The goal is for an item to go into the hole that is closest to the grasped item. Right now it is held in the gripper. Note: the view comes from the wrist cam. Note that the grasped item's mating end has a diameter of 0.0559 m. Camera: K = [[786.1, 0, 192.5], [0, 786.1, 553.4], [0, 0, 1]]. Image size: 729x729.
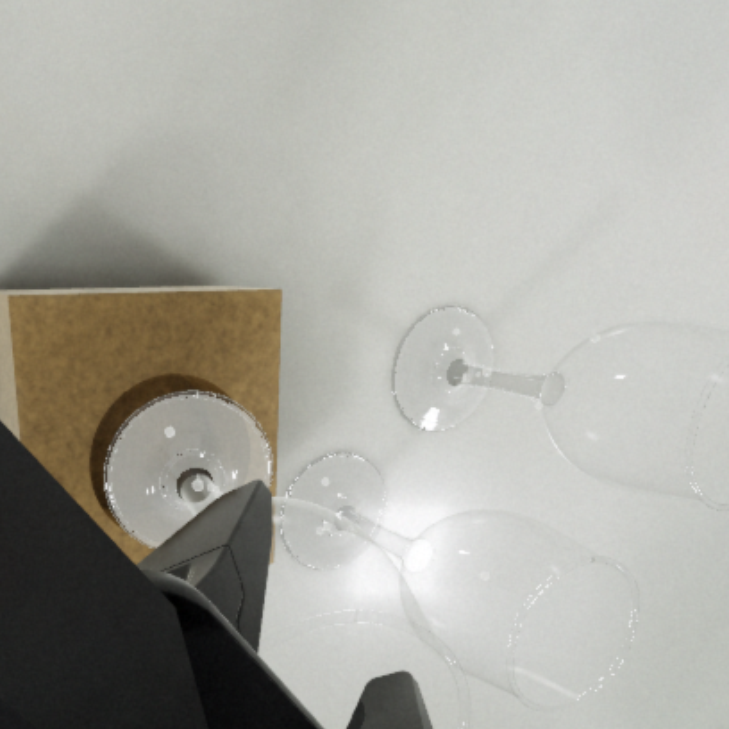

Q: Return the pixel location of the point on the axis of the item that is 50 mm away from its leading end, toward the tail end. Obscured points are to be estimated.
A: x=219, y=535

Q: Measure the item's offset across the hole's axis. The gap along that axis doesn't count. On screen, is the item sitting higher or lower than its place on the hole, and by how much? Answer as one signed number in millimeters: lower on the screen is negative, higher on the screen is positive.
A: -2.7 mm

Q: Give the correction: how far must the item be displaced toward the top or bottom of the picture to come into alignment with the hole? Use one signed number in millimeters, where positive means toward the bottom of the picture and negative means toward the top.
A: -2.7 mm

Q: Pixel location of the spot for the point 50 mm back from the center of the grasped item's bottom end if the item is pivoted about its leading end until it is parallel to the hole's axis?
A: x=256, y=516

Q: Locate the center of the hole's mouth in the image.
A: x=173, y=460

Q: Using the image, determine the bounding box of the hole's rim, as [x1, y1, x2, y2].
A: [89, 373, 250, 542]

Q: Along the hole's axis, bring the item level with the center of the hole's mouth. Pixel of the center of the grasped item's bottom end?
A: x=179, y=468

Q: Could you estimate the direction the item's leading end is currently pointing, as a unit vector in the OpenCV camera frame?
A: [-0.17, -0.42, 0.89]

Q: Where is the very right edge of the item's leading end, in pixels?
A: x=271, y=472

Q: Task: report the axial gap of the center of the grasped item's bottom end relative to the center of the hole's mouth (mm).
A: 9.0 mm

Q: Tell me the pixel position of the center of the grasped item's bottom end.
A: x=188, y=474

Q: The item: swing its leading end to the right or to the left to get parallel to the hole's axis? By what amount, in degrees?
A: left, 12°

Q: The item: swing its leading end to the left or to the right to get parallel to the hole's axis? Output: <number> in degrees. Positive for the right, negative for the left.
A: -12

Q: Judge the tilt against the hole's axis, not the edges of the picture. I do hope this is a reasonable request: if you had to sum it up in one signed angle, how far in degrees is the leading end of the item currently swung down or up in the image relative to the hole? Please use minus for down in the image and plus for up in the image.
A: +5°

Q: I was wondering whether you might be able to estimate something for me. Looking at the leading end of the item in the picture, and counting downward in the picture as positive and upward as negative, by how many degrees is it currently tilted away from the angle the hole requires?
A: -5°
